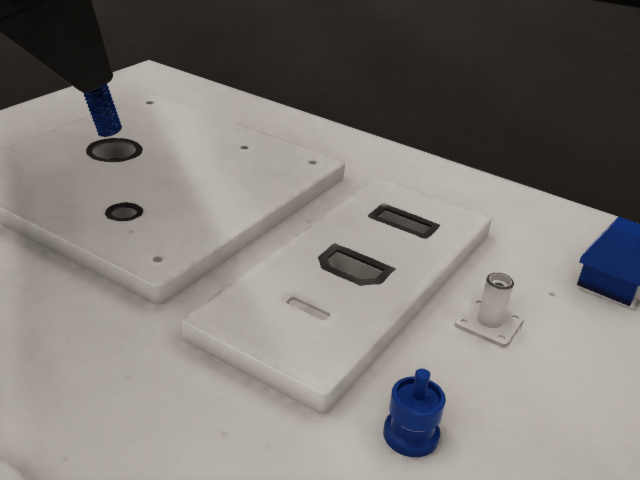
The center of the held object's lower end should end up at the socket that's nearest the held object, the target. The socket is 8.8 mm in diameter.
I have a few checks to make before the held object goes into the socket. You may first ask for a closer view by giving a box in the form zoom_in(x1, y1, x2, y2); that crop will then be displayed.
zoom_in(20, 80, 200, 260)
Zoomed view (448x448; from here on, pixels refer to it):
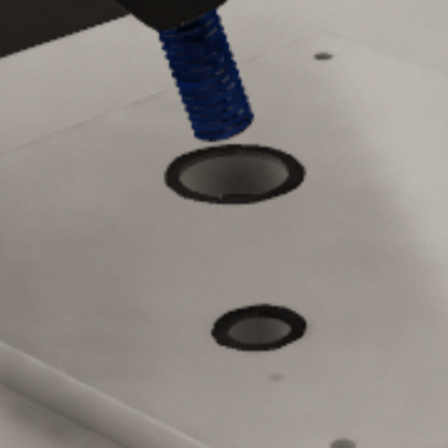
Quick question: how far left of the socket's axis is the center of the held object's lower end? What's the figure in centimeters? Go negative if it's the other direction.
+0.2
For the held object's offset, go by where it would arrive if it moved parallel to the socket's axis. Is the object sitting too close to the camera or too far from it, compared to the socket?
Too far
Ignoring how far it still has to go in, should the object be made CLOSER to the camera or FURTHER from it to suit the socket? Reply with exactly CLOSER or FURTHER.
CLOSER
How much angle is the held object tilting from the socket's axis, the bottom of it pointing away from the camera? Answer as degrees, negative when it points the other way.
+1
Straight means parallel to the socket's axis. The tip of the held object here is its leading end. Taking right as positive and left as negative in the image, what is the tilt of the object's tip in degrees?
13°
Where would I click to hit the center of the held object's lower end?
(225, 127)
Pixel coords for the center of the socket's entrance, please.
(259, 327)
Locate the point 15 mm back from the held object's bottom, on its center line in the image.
(190, 25)
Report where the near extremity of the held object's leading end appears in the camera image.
(226, 141)
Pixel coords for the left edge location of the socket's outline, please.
(226, 329)
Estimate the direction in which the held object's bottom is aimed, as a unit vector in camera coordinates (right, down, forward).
[0.13, 0.79, 0.60]
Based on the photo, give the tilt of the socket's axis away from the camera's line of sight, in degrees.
59°
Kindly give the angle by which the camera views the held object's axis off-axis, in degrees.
65°
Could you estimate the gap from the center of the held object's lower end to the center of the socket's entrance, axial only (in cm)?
2.8 cm
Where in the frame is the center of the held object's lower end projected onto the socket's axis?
(245, 144)
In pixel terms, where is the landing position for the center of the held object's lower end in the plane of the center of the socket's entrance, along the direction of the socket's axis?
(239, 308)
